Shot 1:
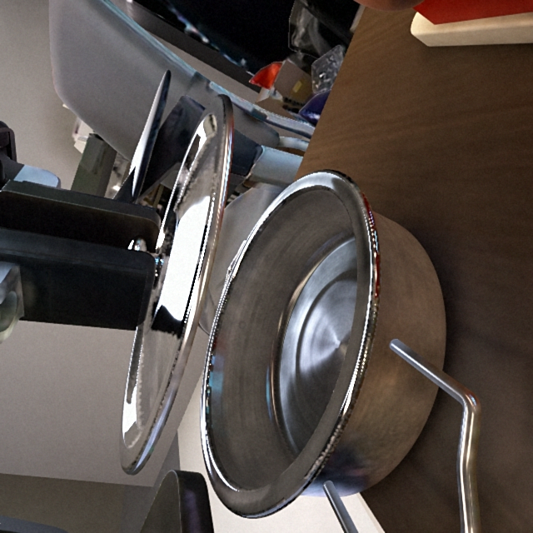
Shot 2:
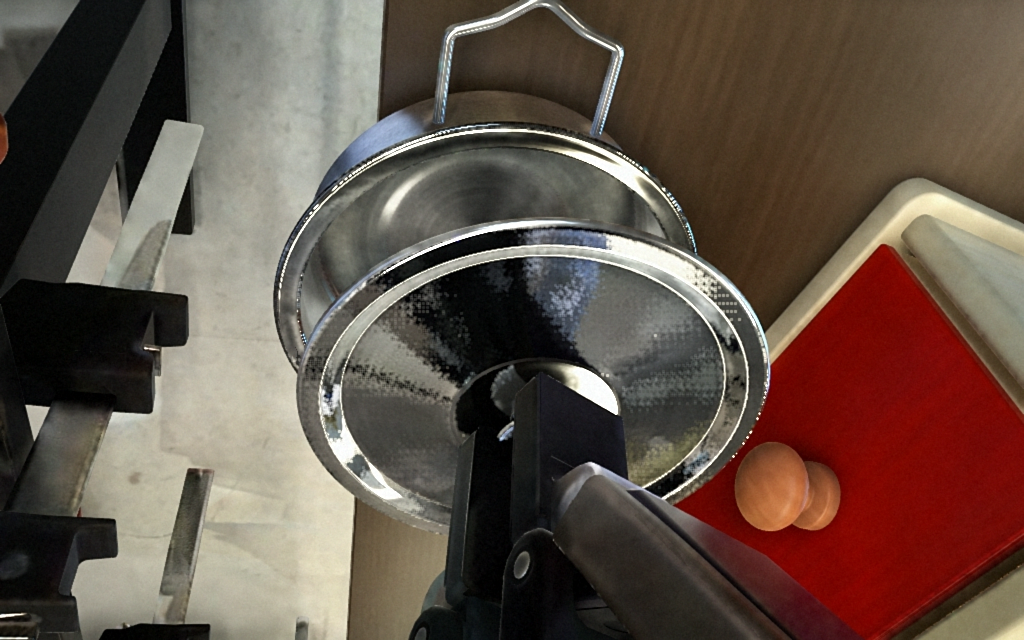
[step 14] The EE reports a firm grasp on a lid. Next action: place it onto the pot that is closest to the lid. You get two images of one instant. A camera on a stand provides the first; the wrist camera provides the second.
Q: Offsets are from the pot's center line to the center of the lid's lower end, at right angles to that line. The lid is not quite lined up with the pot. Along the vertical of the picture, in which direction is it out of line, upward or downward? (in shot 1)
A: Upward

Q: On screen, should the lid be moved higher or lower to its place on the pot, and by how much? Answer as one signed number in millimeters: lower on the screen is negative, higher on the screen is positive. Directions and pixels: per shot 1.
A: -5.6 mm

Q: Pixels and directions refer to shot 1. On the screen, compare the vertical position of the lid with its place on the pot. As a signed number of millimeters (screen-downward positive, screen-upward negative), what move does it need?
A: +5.6 mm

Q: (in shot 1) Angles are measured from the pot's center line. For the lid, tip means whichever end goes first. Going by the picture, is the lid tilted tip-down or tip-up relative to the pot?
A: tip-up

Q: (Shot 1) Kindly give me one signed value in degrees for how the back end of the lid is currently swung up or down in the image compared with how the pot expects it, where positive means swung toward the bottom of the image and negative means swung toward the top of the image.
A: +4.7°

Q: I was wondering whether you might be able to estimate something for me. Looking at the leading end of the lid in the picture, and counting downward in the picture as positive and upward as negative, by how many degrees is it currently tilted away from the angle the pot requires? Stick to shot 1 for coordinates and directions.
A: -4.7°
